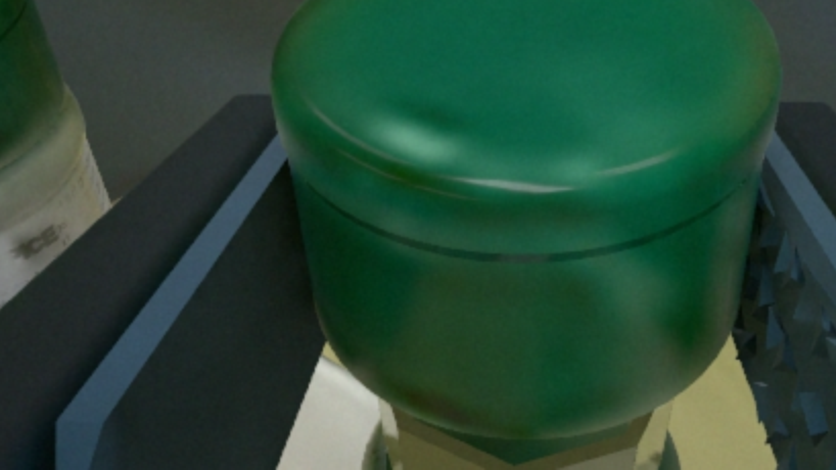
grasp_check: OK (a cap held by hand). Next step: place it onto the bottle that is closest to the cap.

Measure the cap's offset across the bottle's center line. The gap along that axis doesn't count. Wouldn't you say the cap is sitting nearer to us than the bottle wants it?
Yes

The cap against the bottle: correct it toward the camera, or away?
away

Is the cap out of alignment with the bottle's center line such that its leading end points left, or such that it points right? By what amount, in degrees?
Right, 1°

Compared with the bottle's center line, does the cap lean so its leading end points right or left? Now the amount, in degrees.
Right, 1°

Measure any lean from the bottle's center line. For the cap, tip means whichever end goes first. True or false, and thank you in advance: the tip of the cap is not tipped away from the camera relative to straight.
True

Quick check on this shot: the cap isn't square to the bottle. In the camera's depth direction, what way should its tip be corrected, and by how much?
Away from the camera, 6°
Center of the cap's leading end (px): (524, 271)
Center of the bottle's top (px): (523, 339)
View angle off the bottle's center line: 36°
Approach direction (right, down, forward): [0.02, 0.71, 0.71]
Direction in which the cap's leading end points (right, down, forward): [0.03, 0.78, 0.63]
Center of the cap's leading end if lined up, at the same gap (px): (525, 248)
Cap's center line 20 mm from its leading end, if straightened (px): (528, 85)
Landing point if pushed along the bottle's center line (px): (523, 362)
